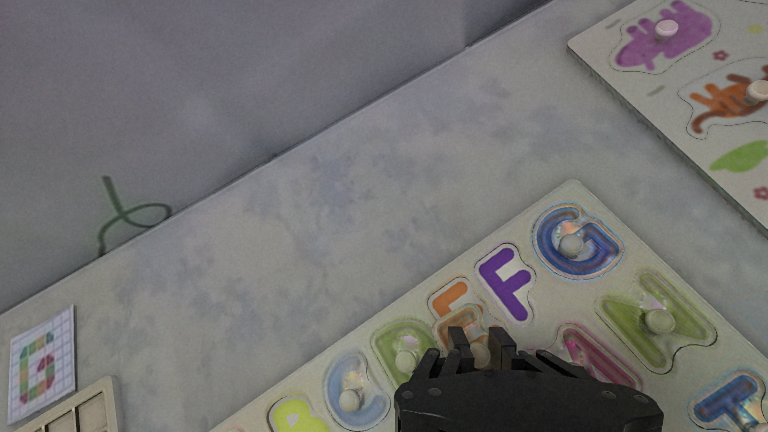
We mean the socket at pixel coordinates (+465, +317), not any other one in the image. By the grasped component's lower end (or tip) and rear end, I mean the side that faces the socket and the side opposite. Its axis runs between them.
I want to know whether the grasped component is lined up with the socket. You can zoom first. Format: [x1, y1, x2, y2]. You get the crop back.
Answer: [320, 192, 560, 432]
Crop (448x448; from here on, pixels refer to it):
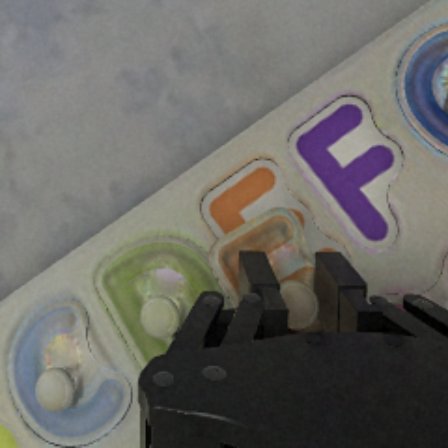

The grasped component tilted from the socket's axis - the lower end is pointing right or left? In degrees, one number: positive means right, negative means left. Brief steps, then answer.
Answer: Lower end at (287,294)
10 mm back along its center line: (295,292)
If it were straight, that would be at (285,295)
The difference has a component of 9.8 px right
At about 3.72 px/mm, that's 9.8 / 3.72 = 2.6 mm
Its rear end leans asin(2.6 / 10) = 15° that way, so its lower end points left
Answer: -15

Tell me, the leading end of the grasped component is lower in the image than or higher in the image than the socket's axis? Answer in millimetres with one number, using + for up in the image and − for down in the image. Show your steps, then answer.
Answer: Lower end at (287,294), socket at (272,233)
Gap along the axis ≈ 15.3 mm
Pushed straight in, it lands at (289,293)
Its miss has a component of 60.2 px down in the image
Scale that way ≈ 3.33 px/mm
Offset = 60.2 / 3.33 = 18.1 mm
Answer: -18.1

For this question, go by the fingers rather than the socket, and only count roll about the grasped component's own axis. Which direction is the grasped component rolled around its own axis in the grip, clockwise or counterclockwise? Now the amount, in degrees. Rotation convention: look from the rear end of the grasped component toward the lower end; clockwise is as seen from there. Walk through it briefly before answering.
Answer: Across its lower end, its midline runs from (241,224) to (336,370)
Square in the fingers, that would run from (280,214) to (294,383)
So it's rolled about 31° counterclockwise
Answer: 31 degrees counterclockwise

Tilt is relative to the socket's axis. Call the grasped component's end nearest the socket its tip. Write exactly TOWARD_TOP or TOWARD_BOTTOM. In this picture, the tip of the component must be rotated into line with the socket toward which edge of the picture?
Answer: TOWARD_TOP

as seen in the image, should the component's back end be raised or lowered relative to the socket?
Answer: it should be lowered.

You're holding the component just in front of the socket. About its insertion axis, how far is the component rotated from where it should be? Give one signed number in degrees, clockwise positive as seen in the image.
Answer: +4°

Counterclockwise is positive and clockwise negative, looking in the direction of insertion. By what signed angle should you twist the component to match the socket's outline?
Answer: +4°
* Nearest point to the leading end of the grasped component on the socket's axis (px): (269,230)
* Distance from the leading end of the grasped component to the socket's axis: 18.4 mm
